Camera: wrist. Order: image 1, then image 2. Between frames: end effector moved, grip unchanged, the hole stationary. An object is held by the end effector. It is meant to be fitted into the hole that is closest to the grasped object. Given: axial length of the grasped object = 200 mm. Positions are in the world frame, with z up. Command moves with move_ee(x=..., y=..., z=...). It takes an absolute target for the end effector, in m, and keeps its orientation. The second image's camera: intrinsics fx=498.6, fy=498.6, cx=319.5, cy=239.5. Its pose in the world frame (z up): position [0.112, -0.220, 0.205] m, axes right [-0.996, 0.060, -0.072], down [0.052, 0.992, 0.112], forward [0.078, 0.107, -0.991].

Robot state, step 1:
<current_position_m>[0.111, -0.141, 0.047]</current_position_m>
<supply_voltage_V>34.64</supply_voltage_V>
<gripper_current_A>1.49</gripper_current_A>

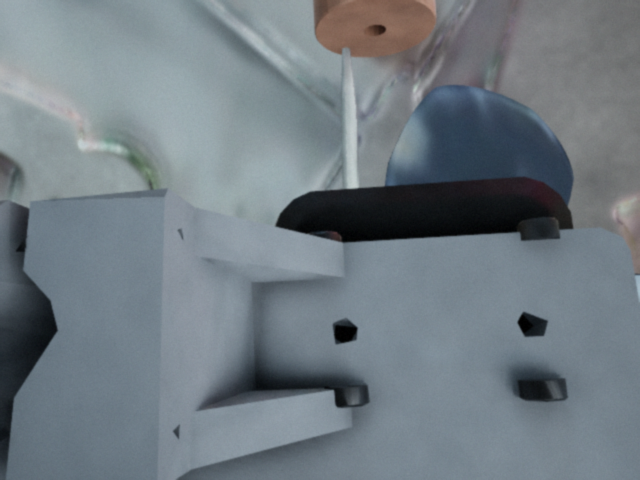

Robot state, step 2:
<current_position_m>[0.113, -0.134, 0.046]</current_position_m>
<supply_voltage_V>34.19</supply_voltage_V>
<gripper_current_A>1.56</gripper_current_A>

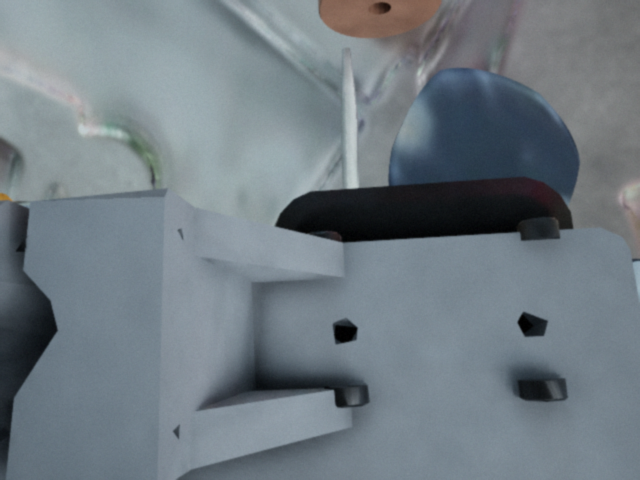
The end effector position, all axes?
[0.113, -0.134, 0.046]
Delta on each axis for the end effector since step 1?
[0.002, 0.007, -0.001]
